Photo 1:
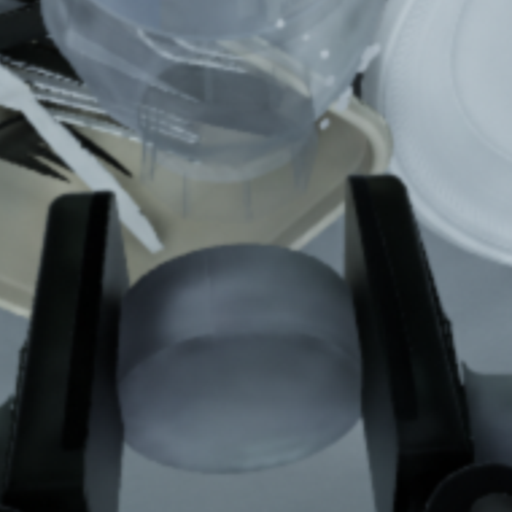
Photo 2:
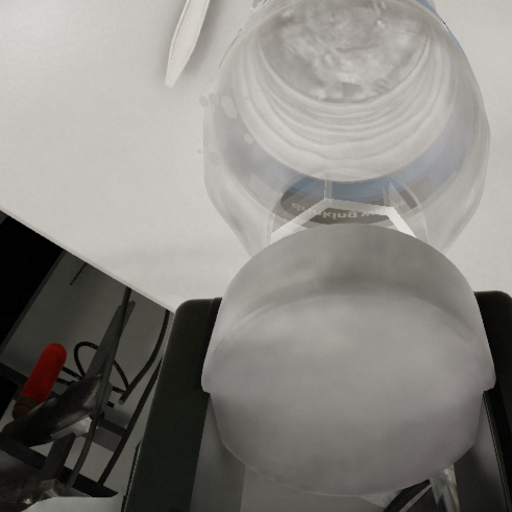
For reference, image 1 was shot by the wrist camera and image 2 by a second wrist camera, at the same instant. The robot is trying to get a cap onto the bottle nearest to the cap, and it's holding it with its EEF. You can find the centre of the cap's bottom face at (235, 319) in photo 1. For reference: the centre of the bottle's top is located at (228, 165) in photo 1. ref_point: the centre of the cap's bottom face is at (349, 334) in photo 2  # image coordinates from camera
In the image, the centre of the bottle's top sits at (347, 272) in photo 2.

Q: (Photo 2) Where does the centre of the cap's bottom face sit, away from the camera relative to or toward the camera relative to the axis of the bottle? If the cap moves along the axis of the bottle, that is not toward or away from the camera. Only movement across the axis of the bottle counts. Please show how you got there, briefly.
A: Photo 2: leading end at (349, 334), bottle at (347, 272)
Photo 1: leading end at (235, 319), bottle at (228, 165)
Let g be the gap along the axis, d the offset away from photo 2's camera, and s the offset to the right in photo 2
s ≈ 0.1 mm
In photo 2 it looks 7.0 mm out along the axis: 0.55 g + 0.84 d = 7.0
In photo 1 it looks 18.6 mm out along the axis: 0.71 g - 0.7 d - 0.02 s = 18.6
Solving: g = 20.9 mm, d = -5.4 mm
=> Toward
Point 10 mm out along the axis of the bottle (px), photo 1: (232, 221)
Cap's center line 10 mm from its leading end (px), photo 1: (240, 393)
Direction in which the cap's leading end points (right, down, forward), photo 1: [-0.11, -0.63, 0.77]
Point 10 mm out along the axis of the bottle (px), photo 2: (347, 314)
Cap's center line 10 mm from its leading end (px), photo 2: (348, 396)
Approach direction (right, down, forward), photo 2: [0.08, -0.51, 0.86]
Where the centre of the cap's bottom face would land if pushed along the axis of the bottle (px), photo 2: (348, 240)
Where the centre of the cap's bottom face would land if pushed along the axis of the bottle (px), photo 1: (228, 192)
